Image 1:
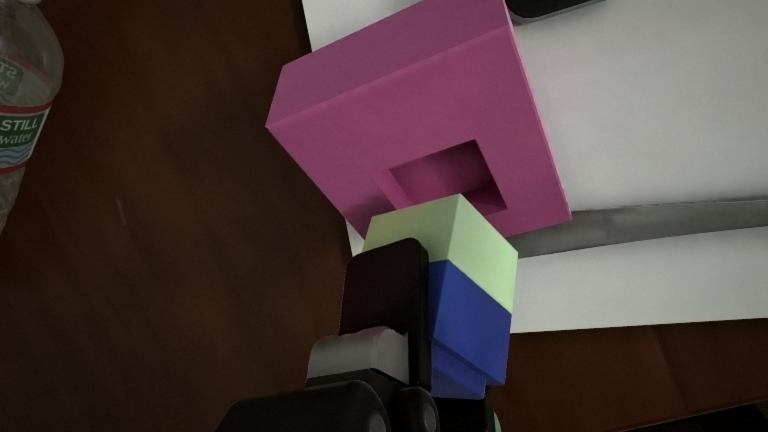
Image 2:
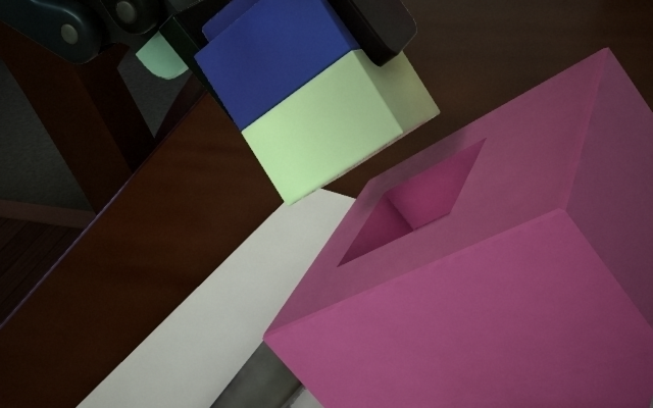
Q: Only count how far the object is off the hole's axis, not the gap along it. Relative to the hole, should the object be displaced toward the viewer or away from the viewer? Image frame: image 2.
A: Toward the viewer
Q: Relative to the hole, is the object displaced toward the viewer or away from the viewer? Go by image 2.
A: Away from the viewer
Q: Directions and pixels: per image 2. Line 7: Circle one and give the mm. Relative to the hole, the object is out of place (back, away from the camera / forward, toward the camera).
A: Back, away from the camera, 2 mm
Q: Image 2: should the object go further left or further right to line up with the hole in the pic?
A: further right
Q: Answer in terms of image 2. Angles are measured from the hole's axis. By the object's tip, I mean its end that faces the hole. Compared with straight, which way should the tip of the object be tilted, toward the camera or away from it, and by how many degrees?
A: Away from the camera, 12.5°
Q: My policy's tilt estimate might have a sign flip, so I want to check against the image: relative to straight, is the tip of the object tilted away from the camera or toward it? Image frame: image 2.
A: The tip is tilted toward the camera.
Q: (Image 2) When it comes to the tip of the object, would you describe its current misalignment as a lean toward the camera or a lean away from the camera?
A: Toward
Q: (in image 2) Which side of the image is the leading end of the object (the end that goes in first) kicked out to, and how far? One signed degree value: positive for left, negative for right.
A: 6.4°
